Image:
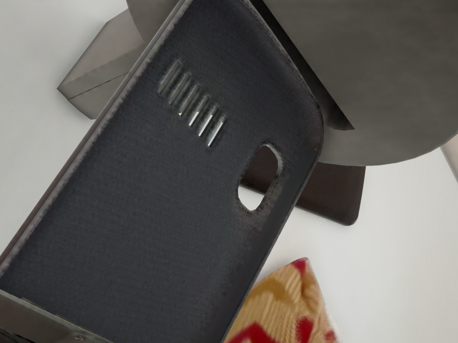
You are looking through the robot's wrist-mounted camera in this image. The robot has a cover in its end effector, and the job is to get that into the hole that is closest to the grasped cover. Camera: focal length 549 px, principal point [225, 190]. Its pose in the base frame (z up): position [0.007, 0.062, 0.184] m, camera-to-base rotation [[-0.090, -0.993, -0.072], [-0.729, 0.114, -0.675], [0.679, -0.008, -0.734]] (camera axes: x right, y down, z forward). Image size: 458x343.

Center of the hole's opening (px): [285, 53]
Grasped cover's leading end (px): [277, 52]
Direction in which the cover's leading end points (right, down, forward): [0.48, -0.82, 0.32]
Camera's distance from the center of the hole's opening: 12.9 cm
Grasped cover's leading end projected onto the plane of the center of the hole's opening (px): [278, 49]
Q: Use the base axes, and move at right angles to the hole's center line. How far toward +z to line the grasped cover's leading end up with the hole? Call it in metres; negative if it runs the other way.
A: 0.0010
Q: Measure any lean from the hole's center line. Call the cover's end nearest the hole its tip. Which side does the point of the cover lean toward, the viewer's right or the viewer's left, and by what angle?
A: The viewer's right, 2°
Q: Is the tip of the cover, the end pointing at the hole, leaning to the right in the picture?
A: Yes
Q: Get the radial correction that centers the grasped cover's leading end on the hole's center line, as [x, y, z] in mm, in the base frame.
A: [-0.9, -0.9, 1.0]
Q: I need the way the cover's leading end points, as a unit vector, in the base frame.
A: [0.75, -0.66, 0.10]
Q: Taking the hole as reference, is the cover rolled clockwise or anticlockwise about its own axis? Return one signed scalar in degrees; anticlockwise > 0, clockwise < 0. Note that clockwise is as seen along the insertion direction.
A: -5
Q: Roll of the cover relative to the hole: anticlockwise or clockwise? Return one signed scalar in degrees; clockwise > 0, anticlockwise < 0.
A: 5
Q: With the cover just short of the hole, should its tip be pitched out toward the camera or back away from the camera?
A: Back away from the camera
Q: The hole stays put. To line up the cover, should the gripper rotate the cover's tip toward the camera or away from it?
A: Rotate the tip 5° away from the camera.
